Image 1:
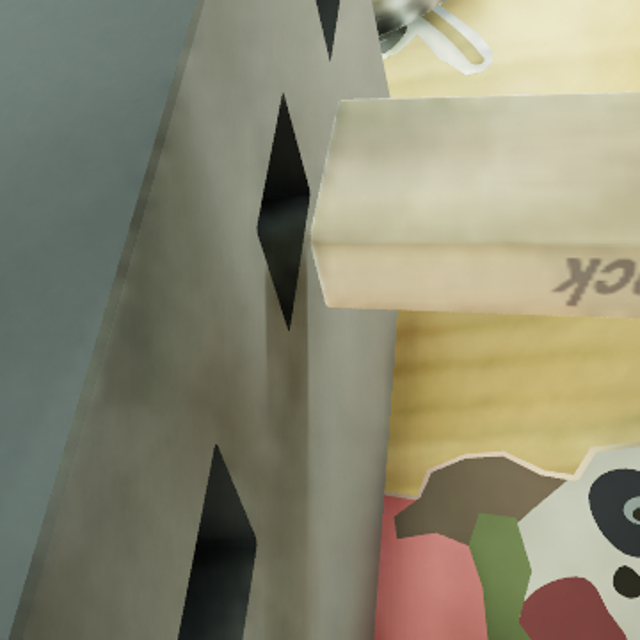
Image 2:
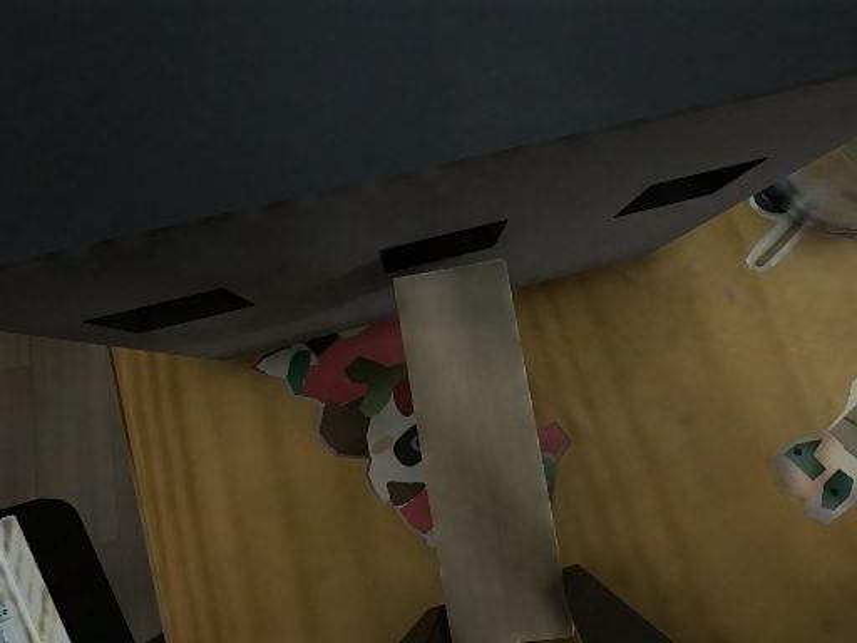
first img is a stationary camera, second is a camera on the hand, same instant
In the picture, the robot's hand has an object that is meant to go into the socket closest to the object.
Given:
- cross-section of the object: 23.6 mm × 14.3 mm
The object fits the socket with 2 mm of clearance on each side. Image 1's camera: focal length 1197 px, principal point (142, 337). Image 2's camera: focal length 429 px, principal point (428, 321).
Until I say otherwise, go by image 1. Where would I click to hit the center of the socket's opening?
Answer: (286, 209)
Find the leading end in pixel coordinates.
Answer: (331, 203)
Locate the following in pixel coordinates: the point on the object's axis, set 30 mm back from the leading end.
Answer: (578, 204)
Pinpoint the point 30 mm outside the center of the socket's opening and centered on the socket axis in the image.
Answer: (525, 184)
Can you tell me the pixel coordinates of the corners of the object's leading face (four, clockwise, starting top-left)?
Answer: (337, 97), (352, 171), (325, 309), (307, 239)
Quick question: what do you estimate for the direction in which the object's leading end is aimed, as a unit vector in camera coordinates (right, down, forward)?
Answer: [-0.93, -0.05, 0.36]
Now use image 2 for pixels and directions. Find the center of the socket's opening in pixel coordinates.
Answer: (442, 248)
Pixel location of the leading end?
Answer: (449, 273)
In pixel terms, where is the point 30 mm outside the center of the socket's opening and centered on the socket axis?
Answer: (477, 378)
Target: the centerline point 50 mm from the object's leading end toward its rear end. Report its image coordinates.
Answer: (488, 501)
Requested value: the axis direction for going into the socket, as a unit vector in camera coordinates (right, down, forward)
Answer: [-0.25, -0.96, 0.14]
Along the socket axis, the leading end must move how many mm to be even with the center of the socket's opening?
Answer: 6.1 mm
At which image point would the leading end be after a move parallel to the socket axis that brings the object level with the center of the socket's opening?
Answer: (442, 248)
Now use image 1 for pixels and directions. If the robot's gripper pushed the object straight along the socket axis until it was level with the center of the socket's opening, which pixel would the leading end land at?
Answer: (285, 207)
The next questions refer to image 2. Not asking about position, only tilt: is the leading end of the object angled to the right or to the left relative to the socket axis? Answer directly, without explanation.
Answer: right
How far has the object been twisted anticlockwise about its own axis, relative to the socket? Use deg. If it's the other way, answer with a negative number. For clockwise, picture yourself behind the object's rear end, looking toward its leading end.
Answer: 8
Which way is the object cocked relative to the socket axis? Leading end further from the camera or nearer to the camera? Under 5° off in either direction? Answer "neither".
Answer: neither
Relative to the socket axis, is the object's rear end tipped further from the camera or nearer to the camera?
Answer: further
